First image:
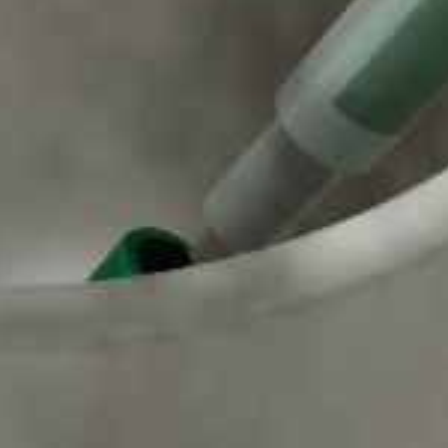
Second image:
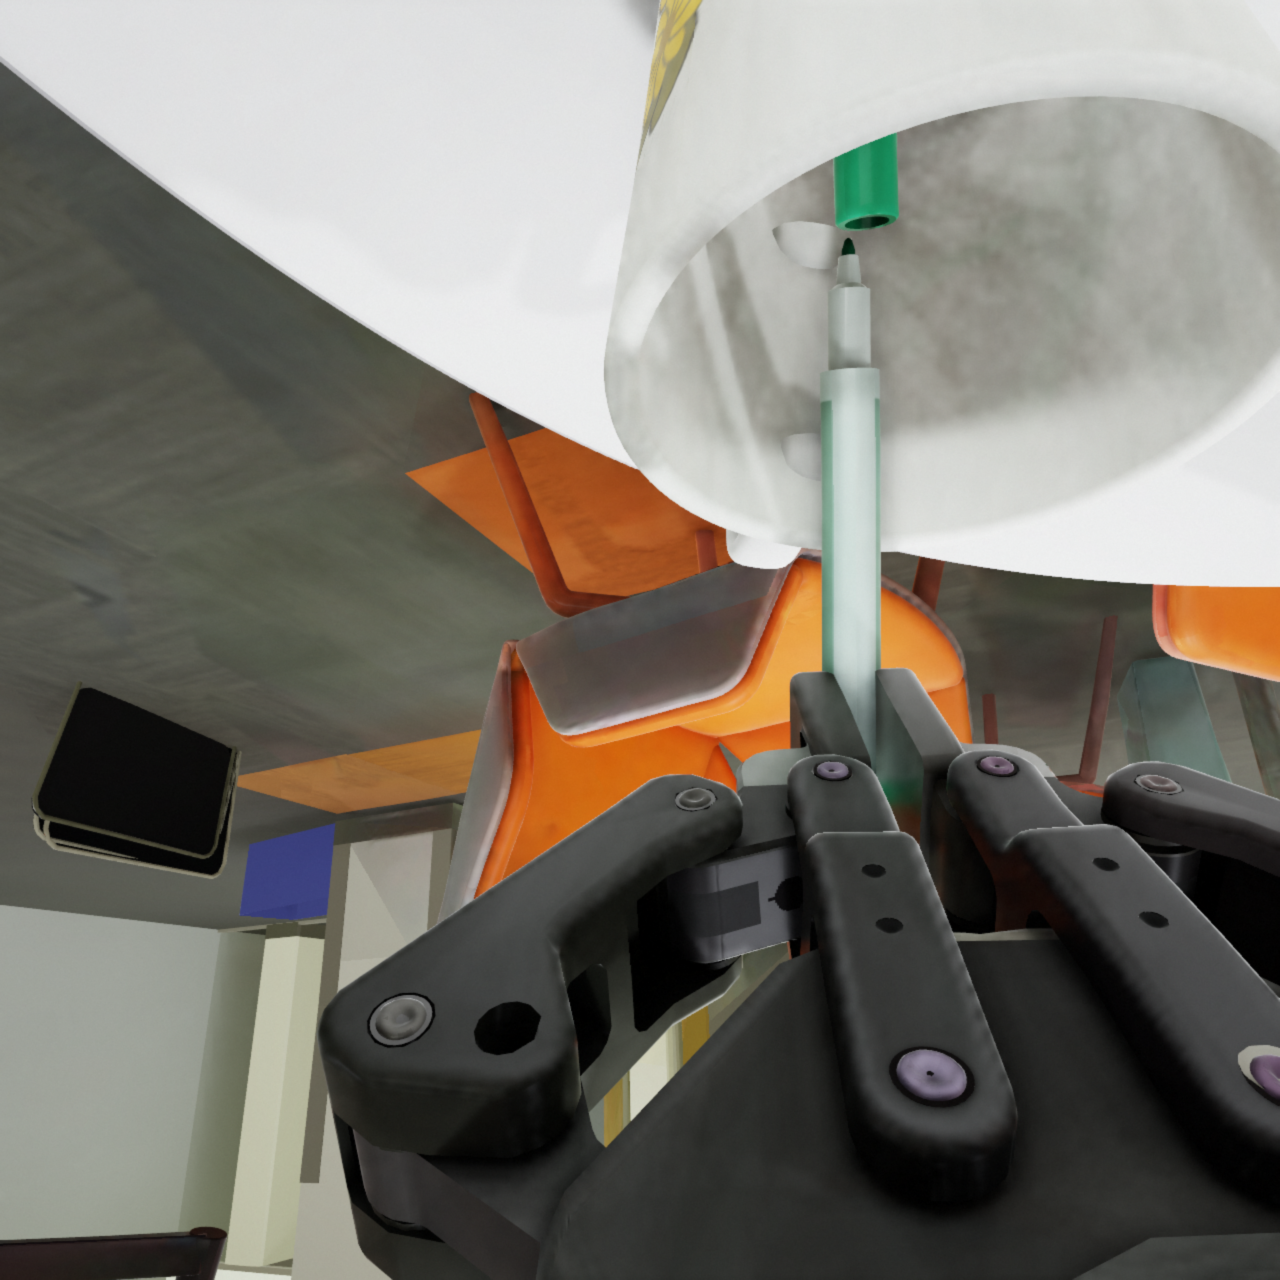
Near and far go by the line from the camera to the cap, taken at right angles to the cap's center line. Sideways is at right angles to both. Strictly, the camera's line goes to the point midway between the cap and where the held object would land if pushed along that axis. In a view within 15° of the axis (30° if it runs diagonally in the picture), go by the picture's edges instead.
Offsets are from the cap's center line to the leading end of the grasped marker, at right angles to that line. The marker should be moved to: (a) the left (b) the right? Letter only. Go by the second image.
b
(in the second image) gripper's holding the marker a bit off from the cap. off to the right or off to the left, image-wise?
to the left
